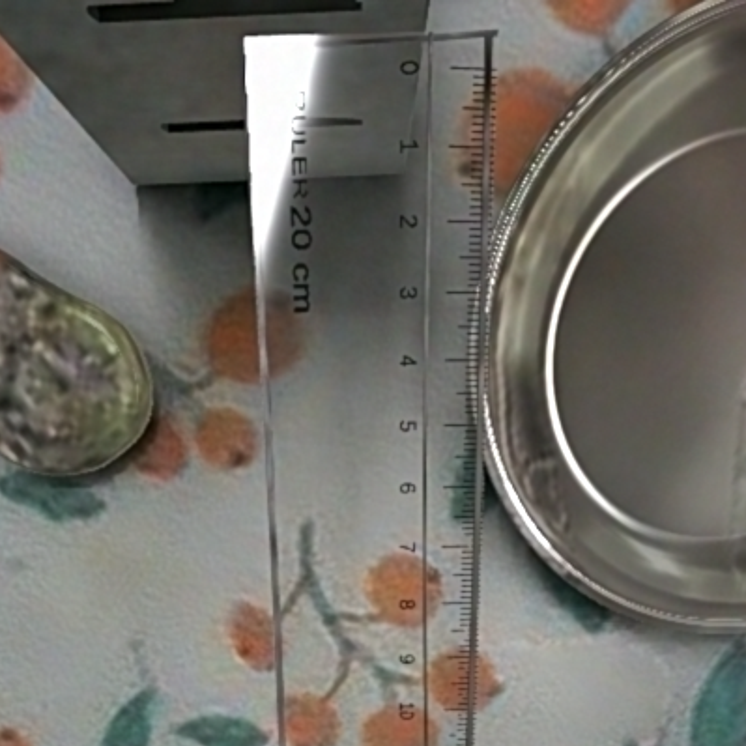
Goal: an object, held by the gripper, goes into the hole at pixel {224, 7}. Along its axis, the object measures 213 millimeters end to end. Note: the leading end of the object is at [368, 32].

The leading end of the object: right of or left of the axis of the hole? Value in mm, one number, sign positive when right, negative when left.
21.2
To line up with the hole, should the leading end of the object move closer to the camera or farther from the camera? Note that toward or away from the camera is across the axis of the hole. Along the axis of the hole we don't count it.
farther
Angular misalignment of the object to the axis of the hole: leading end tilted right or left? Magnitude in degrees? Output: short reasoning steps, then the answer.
Leading end at [368, 32]
50 mm back along its center line: [373, 398]
If it were straight, that would be at [375, 399]
The difference has a component of 2.6 px left
At about 5.99 px/mm, that's 2.6 / 5.99 = 0.4 mm
Its back end leans asin(0.4 / 50) = 0° that way
Answer: 0°
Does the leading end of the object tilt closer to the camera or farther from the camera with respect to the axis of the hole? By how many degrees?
2° farther
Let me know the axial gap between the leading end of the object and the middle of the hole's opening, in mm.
5.3
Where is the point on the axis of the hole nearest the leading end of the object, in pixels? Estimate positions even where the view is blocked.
[227, 50]
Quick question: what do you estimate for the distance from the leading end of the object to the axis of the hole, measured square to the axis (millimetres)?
21.8
